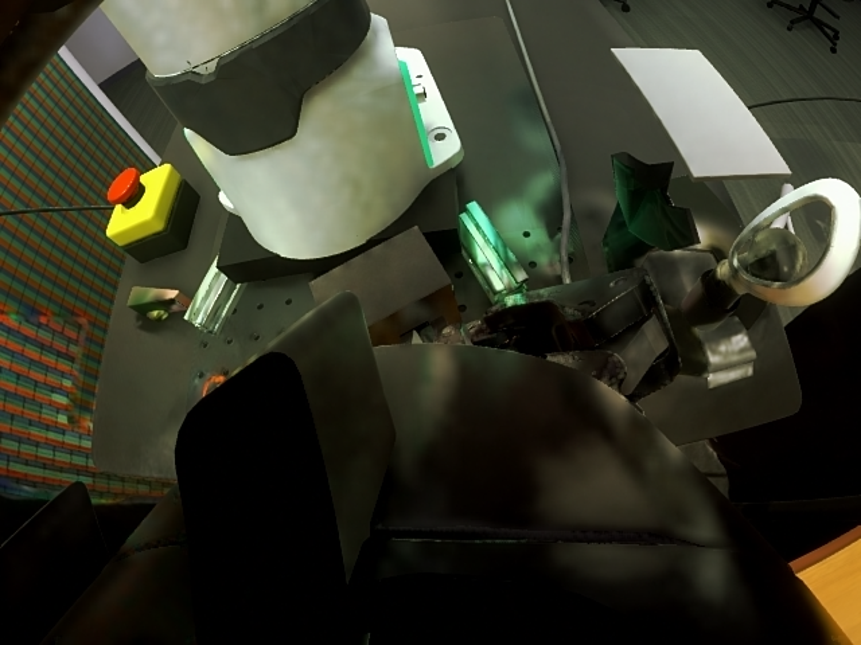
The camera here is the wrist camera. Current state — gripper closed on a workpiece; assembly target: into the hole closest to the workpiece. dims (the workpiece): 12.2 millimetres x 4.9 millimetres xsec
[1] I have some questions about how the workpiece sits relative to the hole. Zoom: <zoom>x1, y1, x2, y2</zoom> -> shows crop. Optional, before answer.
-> <zoom>380, 250, 520, 390</zoom>
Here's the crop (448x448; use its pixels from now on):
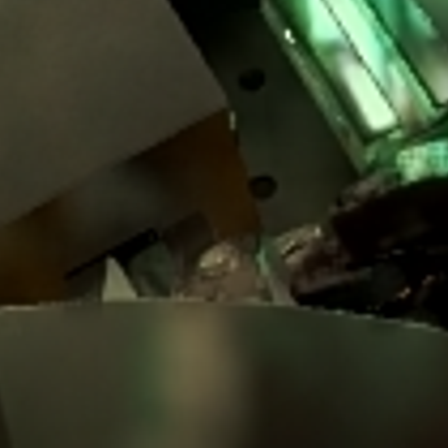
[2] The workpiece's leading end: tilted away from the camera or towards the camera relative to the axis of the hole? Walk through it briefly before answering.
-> If it were straight, the workpiece would be seen about 65° from end-on
It's seen about 77° from end-on
Its back end leans 77 - 65 = 12° away from the camera, so its leading end points towards the camera
So: towards
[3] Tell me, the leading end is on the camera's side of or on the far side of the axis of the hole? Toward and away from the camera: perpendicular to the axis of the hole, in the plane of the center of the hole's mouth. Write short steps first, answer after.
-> Leading end at x=147, y=249, hole at x=112, y=260
Gap along the axis ≈ 2.5 mm
Pushed straight in, it lands at x=139, y=235
Its miss has a component of 9.2 px towards the camera
Scale that way ≈ 2.98 px/mm
Offset = 9.2 / 2.98 = 3.1 mm
So: camera's side
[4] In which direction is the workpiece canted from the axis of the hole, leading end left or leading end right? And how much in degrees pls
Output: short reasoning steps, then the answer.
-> Leading end at x=147, y=249
10 mm back along its center line: x=179, y=310
If it were straight, that would be at x=178, y=307
The difference has a component of 0.2 px right
At about 7.15 px/mm, that's 0.2 / 7.15 = 0.0 mm
Its back end leans asin(0.0 / 10) = 0° that way
So: 0 degrees
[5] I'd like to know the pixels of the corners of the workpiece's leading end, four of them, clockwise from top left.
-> x=112, y=264, x=178, y=228, x=181, y=235, x=116, y=270
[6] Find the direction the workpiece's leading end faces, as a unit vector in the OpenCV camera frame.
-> [-0.46, -0.85, 0.24]
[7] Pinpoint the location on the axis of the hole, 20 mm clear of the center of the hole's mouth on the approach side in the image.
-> x=172, y=376
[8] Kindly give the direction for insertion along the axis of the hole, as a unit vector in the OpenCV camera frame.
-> [-0.44, -0.79, 0.42]
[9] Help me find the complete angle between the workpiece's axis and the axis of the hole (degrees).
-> 11 degrees
